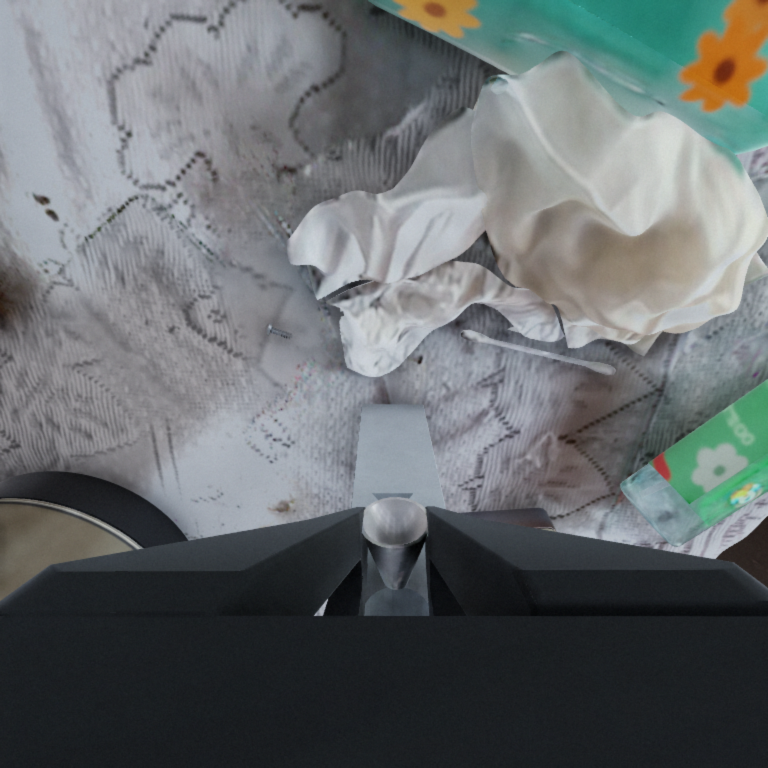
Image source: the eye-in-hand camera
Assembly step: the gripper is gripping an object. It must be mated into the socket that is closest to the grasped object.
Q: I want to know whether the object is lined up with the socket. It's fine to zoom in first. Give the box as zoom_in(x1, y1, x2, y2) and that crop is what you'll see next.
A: zoom_in(310, 490, 500, 680)
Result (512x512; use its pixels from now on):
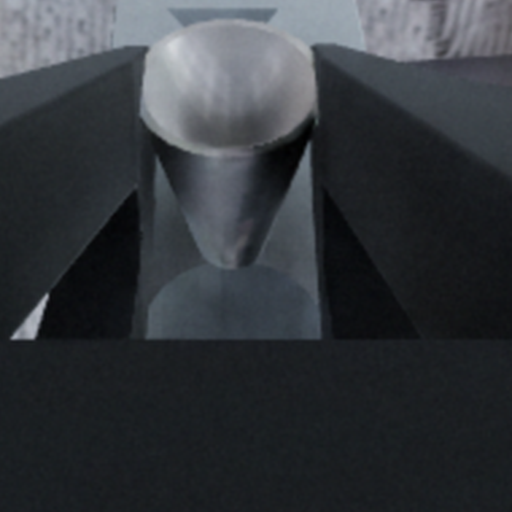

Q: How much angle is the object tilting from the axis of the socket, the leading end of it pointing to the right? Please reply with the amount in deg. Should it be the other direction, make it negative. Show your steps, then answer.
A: Leading end at (231, 244)
10 mm back along its center line: (231, 160)
If it were straight, that would be at (233, 155)
The difference has a component of 1.2 px to the left
At about 11.7 px/mm, that's 1.2 / 11.7 = 0.1 mm
Its tail end leans asin(0.1 / 10) = 1° that way, so its leading end points to the right
Answer: 1

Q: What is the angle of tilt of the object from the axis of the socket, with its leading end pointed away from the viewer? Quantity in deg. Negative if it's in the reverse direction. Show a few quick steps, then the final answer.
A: If it were straight, the object would be seen about 44° from end-on
It's seen about 40° from end-on
Its tail end leans 44 - 40 = 4° toward the viewer, so its leading end points away from the viewer
Answer: 4

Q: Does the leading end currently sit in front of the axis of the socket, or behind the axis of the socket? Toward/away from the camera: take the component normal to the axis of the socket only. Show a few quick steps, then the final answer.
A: Leading end at (231, 244), socket at (235, 335)
Gap along the axis ≈ 4.6 mm
Pushed straight in, it lands at (230, 283)
Its miss has a component of 51.7 px away from the viewer
Scale that way ≈ 9.5 px/mm
Offset = 51.7 / 9.5 = 5.4 mm
Answer: Behind
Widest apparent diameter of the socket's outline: 188 px
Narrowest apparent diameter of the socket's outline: 161 px
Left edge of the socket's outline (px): (141, 331)
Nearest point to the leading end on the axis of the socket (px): (236, 295)
